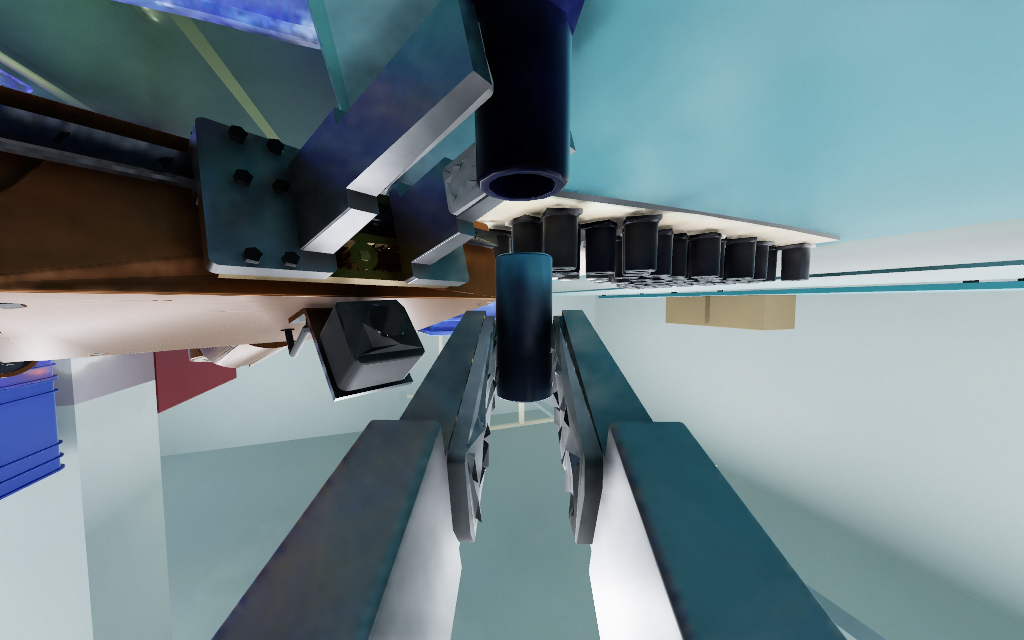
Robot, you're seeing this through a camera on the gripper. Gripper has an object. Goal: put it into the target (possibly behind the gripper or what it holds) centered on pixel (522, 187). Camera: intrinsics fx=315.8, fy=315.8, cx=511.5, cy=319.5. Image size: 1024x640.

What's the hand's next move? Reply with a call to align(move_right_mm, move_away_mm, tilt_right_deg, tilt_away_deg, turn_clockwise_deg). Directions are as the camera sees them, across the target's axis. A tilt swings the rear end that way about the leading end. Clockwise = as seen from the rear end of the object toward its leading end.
align(-0.3, -3.5, 0, 1, 0)
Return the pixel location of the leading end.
(523, 256)
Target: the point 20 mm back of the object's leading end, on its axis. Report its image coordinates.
(524, 346)
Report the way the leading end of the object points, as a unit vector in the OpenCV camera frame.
[0.00, -1.00, -0.04]
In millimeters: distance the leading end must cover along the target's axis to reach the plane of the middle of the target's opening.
13.7 mm
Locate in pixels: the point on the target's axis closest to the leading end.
(522, 254)
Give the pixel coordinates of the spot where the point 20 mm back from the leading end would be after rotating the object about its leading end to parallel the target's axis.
(523, 346)
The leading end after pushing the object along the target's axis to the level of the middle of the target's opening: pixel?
(523, 193)
